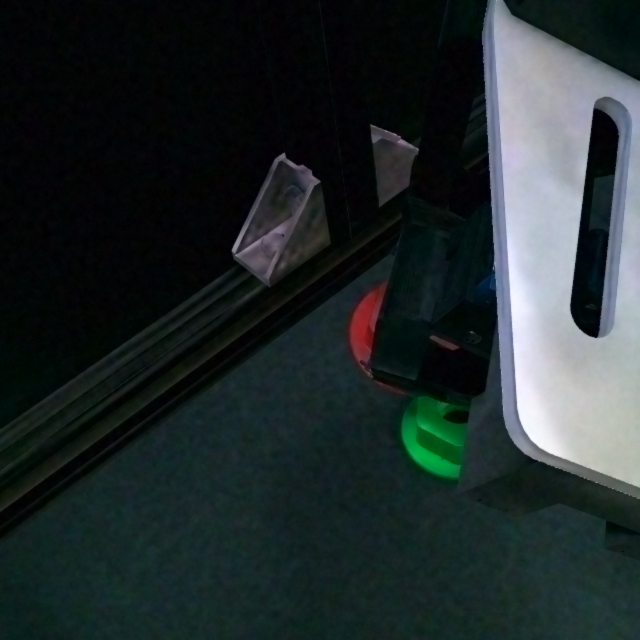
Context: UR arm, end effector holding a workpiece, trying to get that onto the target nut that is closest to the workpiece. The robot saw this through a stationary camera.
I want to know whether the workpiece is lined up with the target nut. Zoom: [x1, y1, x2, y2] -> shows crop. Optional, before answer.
[250, 230, 540, 520]
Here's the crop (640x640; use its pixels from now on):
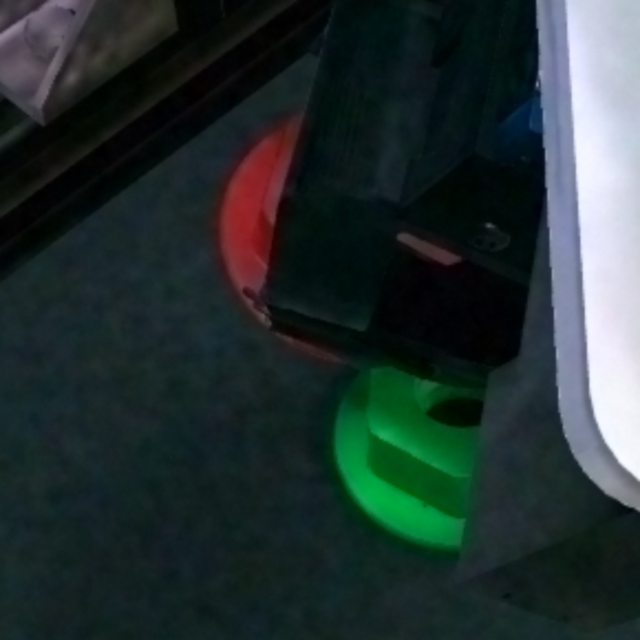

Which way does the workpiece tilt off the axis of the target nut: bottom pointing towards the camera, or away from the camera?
away

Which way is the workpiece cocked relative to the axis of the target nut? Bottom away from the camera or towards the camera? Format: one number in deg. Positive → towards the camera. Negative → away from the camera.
-12

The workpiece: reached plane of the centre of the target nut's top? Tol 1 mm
no

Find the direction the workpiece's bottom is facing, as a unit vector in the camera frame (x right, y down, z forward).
[-0.03, 0.47, 0.88]

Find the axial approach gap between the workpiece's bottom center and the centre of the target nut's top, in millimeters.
23.1 mm

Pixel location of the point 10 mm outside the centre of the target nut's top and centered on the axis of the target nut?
(460, 339)

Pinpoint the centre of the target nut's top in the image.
(461, 385)

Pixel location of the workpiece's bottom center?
(359, 237)

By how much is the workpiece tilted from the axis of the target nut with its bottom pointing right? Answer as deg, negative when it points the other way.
-9

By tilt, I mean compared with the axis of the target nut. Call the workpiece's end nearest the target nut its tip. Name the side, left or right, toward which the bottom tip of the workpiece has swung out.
left

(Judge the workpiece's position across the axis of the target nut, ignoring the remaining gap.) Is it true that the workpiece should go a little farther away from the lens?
No

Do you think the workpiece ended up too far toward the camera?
No

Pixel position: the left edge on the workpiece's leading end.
(218, 234)

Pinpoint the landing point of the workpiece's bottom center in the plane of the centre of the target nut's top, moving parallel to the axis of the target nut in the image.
(368, 350)

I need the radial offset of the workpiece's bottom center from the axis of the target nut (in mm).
13.3 mm

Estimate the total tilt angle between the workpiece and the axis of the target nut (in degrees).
15 deg
